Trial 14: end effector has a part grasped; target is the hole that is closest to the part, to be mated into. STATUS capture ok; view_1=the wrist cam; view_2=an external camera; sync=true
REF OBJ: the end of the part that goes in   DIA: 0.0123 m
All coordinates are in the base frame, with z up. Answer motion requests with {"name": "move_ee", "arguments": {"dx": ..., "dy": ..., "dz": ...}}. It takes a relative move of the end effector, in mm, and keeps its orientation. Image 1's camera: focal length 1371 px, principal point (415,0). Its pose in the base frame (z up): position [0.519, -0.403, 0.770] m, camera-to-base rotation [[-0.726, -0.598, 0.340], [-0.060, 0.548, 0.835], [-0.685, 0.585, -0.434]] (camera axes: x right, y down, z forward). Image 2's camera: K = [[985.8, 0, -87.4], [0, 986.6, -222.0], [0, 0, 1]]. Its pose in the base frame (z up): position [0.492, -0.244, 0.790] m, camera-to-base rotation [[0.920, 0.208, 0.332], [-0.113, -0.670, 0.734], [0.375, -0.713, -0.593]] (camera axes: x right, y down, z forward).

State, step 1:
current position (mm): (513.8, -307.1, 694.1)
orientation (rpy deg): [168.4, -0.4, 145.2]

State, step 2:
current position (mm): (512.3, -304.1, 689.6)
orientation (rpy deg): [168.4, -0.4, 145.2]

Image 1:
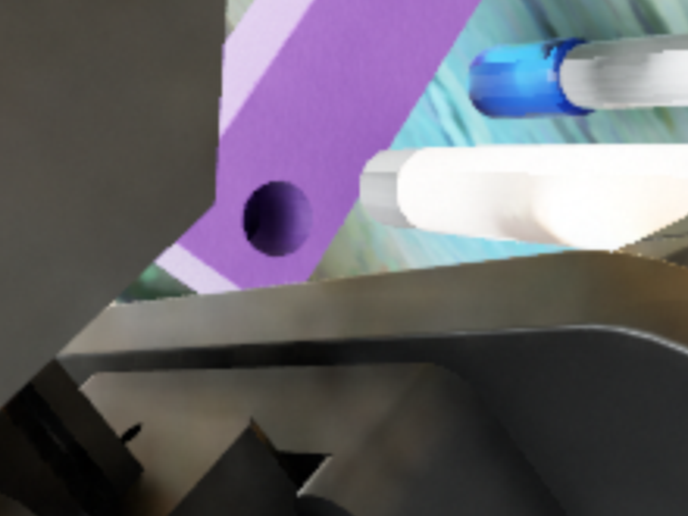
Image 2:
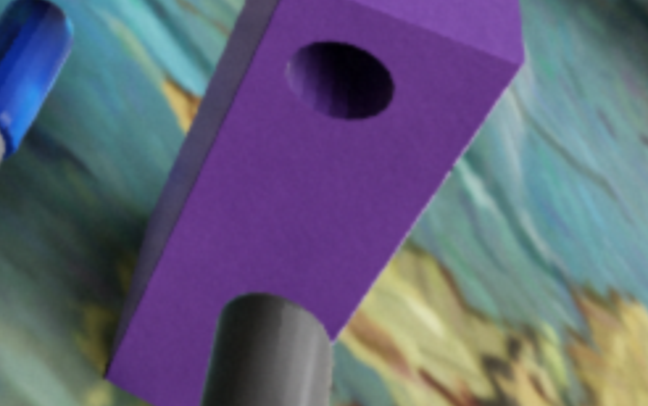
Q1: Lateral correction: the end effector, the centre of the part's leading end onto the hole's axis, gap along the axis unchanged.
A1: {"name": "move_ee", "arguments": {"dx": -0.6, "dy": 0.4, "dz": 7.9}}
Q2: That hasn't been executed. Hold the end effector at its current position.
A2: {"name": "move_ee", "arguments": {"dx": 0.0, "dy": 0.0, "dz": 0.0}}
